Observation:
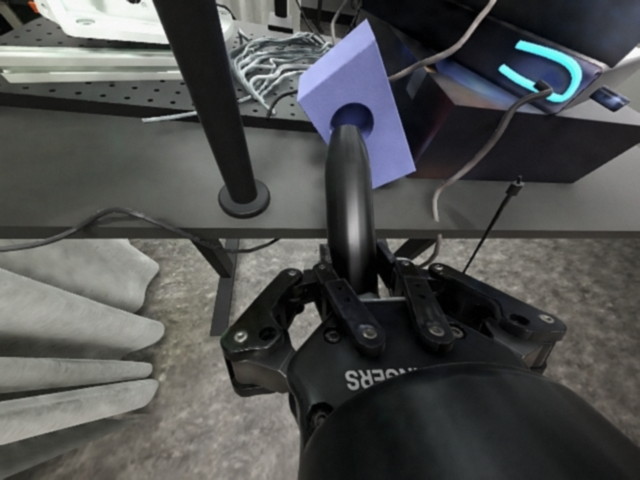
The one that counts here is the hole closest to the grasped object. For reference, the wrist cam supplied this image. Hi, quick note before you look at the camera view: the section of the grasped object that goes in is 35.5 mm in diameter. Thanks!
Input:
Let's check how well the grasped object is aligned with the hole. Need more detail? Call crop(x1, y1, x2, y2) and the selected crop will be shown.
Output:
crop(210, 10, 480, 280)
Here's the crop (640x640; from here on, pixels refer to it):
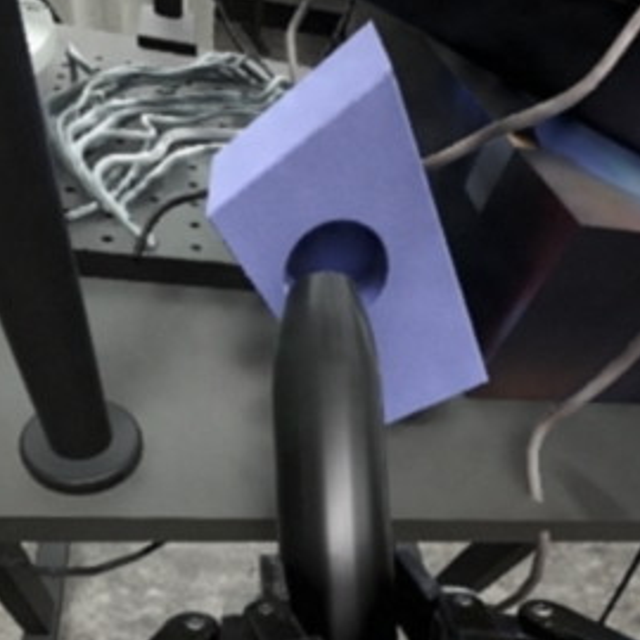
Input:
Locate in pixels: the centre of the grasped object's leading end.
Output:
(320, 290)
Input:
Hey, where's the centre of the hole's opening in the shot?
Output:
(335, 276)
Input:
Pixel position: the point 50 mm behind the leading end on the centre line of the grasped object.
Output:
(327, 427)
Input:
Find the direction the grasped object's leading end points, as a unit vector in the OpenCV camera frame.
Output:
[-0.04, -1.00, 0.06]
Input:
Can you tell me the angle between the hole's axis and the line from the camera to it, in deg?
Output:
30.1 degrees
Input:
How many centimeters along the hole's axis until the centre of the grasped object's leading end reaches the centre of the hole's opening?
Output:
0.77 cm
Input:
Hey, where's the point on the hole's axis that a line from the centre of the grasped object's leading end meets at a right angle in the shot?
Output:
(337, 288)
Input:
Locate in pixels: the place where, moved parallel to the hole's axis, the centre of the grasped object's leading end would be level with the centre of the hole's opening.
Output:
(319, 278)
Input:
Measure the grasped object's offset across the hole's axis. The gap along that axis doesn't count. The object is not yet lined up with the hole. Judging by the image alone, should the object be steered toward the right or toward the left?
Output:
Toward the right
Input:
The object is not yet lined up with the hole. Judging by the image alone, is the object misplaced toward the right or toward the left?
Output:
Toward the left
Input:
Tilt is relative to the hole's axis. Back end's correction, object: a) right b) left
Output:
a
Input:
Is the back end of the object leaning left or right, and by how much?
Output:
Left, 4.3°
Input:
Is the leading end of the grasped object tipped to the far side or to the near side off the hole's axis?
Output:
near side
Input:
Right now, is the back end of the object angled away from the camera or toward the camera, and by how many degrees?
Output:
Away from the camera, 27.6 degrees
